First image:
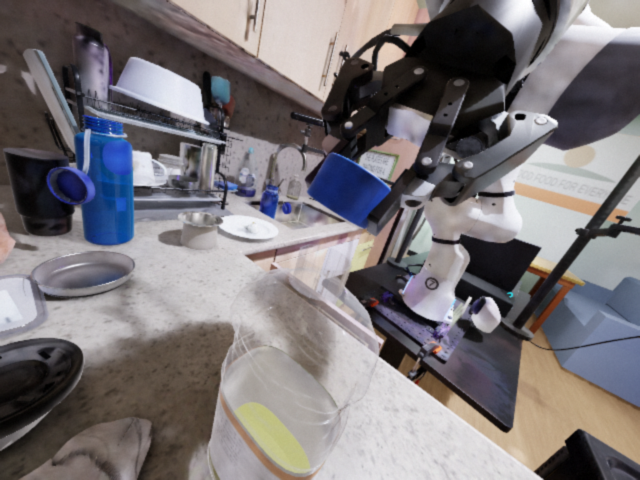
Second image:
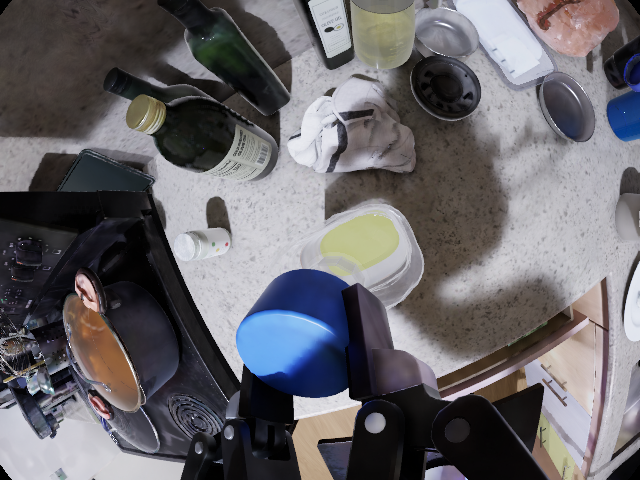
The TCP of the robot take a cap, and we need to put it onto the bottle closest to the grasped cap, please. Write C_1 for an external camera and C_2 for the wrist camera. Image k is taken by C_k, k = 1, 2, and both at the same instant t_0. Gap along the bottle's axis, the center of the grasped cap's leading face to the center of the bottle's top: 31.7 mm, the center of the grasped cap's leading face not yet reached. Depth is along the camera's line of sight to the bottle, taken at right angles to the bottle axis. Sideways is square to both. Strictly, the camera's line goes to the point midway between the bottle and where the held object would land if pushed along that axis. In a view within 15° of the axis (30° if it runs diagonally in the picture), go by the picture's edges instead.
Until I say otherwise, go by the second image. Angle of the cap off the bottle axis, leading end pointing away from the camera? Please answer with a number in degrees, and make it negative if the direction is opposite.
-15.6
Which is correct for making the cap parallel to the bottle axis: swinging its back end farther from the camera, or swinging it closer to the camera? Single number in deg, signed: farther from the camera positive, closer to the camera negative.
-15.6
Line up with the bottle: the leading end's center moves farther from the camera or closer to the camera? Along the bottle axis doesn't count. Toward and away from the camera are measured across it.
farther
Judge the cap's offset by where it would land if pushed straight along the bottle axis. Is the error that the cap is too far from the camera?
No
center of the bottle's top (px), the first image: (325, 256)
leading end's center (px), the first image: (336, 210)
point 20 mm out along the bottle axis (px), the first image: (334, 228)
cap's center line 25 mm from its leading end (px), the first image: (359, 173)
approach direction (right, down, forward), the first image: [-0.27, 0.90, 0.34]
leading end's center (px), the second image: (313, 314)
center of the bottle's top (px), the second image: (328, 297)
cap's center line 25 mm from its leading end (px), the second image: (295, 359)
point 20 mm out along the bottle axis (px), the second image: (320, 311)
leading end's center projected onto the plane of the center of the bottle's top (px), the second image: (327, 291)
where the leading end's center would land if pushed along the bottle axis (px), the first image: (321, 256)
